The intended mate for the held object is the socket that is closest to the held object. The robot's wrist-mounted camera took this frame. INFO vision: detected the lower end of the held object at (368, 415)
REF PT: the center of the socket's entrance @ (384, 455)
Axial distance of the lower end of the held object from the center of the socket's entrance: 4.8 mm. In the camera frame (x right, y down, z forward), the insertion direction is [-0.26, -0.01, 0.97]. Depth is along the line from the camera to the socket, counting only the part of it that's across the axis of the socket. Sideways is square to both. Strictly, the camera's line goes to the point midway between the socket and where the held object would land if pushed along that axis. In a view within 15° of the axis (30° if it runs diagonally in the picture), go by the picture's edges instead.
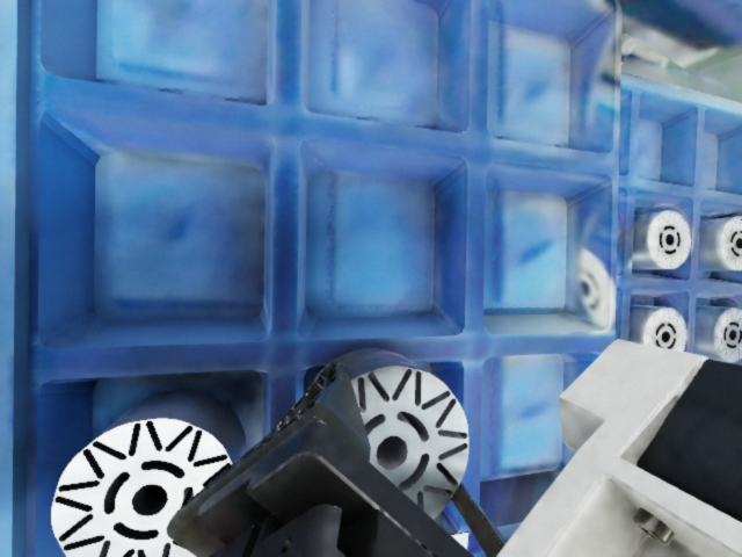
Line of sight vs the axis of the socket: 33°
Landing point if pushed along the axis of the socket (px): (366, 412)

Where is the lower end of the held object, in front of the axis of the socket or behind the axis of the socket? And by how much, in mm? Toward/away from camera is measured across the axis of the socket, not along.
28 mm in front

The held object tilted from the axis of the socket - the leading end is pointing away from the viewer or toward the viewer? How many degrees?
1° away
